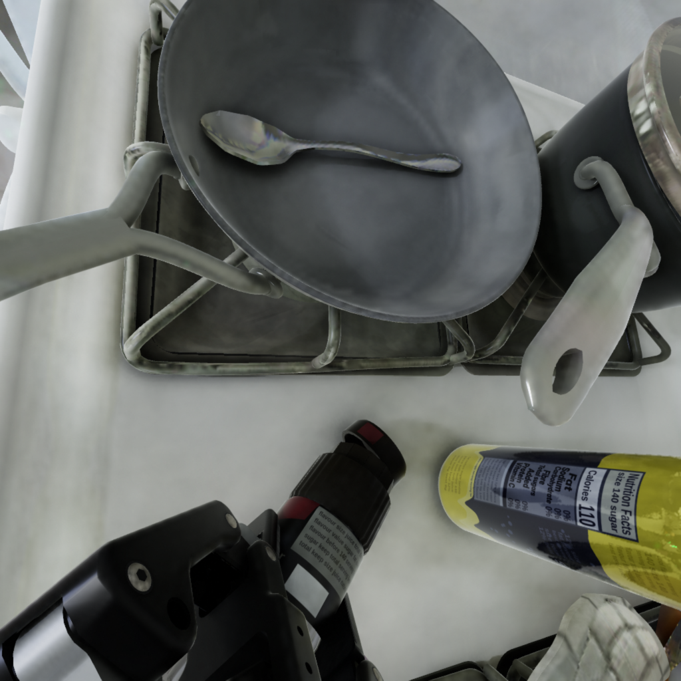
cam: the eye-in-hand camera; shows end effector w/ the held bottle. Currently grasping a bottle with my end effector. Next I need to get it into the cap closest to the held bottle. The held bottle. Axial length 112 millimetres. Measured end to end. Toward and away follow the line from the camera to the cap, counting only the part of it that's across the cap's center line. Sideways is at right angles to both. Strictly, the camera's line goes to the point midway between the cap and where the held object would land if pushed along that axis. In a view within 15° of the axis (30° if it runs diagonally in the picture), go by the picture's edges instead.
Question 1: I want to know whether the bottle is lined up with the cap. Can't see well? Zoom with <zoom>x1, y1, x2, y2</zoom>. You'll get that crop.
<zoom>240, 370, 490, 620</zoom>
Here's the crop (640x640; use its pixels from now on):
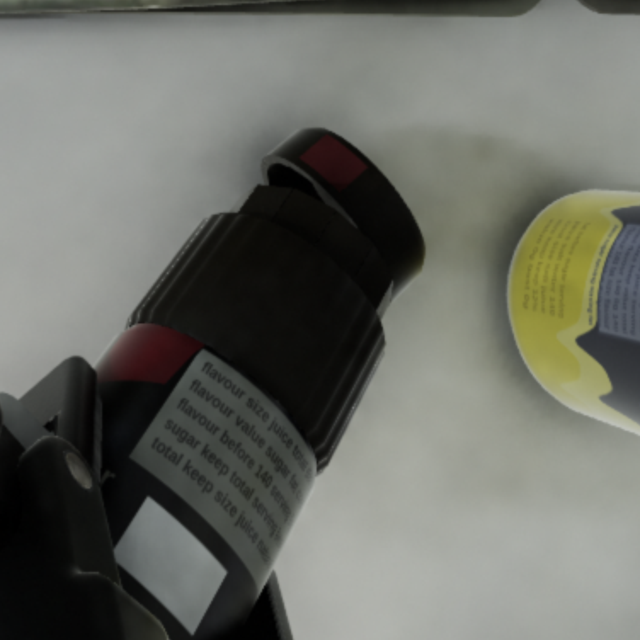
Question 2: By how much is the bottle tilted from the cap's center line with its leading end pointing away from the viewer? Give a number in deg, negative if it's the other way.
+12.8
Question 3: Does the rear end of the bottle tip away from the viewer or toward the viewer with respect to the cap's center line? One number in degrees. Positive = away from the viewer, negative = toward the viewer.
-12.8
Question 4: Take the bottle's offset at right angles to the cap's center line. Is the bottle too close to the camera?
Yes.
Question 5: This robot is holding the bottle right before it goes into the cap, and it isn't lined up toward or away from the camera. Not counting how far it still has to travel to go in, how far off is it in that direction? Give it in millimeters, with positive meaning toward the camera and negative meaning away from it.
+19.7 mm
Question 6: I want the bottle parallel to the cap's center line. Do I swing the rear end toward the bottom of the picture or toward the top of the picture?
up
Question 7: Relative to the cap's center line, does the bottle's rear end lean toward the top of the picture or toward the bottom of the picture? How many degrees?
13.4° down
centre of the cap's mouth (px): (323, 231)
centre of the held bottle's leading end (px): (313, 249)
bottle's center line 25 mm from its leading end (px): (247, 354)
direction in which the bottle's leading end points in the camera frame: [0.52, -0.55, 0.65]
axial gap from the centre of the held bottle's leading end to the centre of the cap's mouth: 9.9 mm
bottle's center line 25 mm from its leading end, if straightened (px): (218, 336)
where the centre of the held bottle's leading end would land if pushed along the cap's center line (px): (347, 217)
